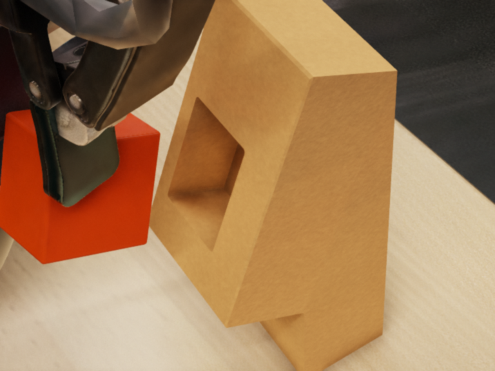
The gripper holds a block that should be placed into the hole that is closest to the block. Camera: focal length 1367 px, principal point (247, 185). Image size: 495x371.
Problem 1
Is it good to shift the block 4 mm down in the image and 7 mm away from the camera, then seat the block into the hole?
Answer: Not yet. That move goes the wrong way. Tilt the block's back end 2.2° up in the image and 3.0° away from the camera, pivoting on its leading end. Roll it 12.7° clockwise, as seen from its back end. Move the block 4 mm down in the image and 7 mm towards the camera. Then slide it straight in.
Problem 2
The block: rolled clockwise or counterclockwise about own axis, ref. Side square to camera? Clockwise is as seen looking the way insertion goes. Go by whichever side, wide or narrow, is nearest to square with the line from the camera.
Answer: clockwise
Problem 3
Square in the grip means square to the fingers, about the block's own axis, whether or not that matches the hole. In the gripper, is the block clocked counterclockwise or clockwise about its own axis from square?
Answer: counterclockwise
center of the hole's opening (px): (204, 174)
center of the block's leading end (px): (129, 171)
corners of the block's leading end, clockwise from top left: (111, 98), (162, 131), (148, 245), (99, 207)
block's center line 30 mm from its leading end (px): (42, 185)
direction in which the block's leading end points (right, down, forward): [0.78, -0.14, 0.60]
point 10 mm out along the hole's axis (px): (176, 177)
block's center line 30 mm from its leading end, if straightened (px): (38, 181)
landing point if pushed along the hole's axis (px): (191, 164)
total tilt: 3.7°
